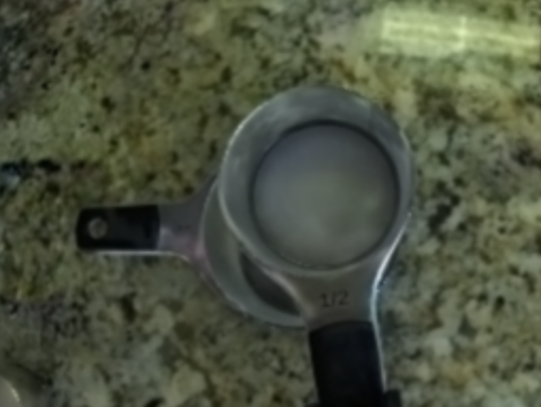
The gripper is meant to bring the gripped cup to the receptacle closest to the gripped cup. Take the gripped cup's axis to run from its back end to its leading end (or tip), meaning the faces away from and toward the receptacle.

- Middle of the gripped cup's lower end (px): [323, 194]
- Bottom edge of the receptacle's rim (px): [296, 326]
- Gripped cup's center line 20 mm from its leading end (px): [319, 186]
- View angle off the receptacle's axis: 13°
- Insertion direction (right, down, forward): [0.06, 0.08, 0.99]
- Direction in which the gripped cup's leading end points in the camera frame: [0.04, 0.02, 1.00]

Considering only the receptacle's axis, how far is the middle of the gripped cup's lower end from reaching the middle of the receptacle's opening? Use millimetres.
Unclear from nearly end-on: about 0 to 8 mm. A side view would settle it.
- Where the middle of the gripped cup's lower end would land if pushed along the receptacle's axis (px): [324, 195]

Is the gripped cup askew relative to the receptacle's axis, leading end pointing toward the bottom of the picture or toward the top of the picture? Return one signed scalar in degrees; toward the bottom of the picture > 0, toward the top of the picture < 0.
-3

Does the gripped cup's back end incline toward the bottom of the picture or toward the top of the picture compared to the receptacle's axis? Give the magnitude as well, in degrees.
3° down

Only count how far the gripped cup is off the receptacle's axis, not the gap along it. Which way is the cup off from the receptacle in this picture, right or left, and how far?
Right, 11.6 mm

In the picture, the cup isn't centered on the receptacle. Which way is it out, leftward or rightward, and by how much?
Rightward, 11.6 mm

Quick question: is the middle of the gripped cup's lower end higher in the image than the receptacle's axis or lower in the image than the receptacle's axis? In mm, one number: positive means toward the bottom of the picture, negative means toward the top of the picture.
-12.7

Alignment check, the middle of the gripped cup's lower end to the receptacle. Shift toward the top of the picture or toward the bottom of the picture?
Down
